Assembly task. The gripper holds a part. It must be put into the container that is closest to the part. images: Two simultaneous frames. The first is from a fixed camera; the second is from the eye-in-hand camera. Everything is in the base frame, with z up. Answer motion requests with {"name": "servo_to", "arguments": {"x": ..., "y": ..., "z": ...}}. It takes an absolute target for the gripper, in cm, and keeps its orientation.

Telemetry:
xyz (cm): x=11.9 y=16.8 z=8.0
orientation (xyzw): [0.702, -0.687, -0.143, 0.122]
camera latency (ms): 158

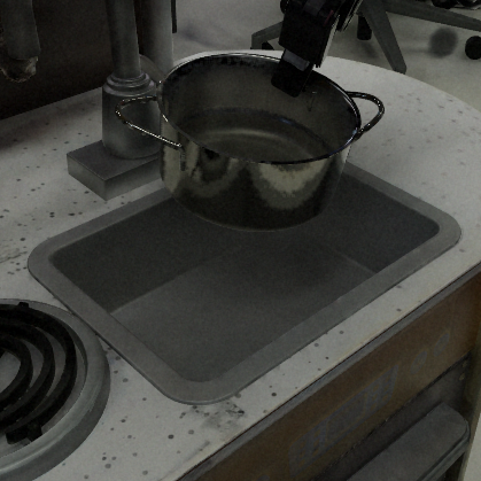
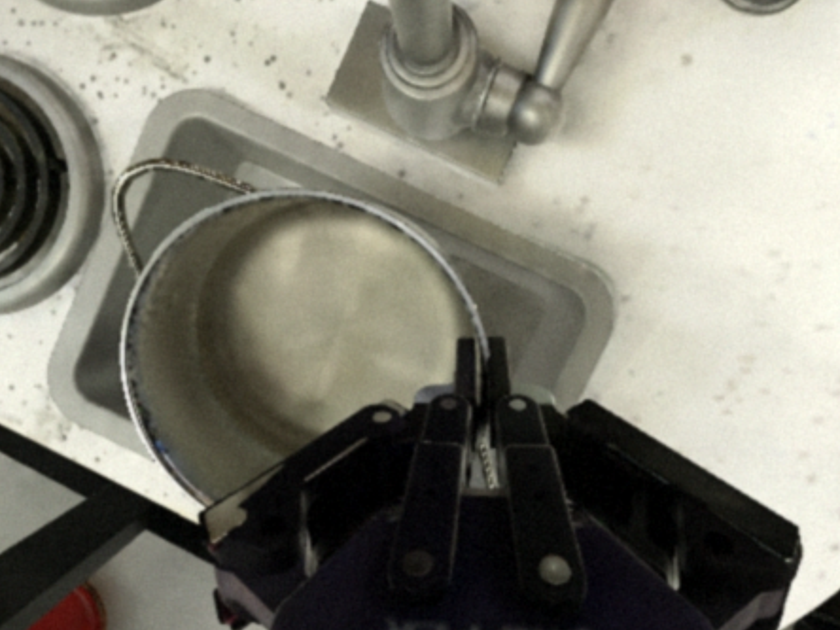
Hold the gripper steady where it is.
{"name": "servo_to", "arguments": {"x": 11.9, "y": 16.8, "z": 8.0}}
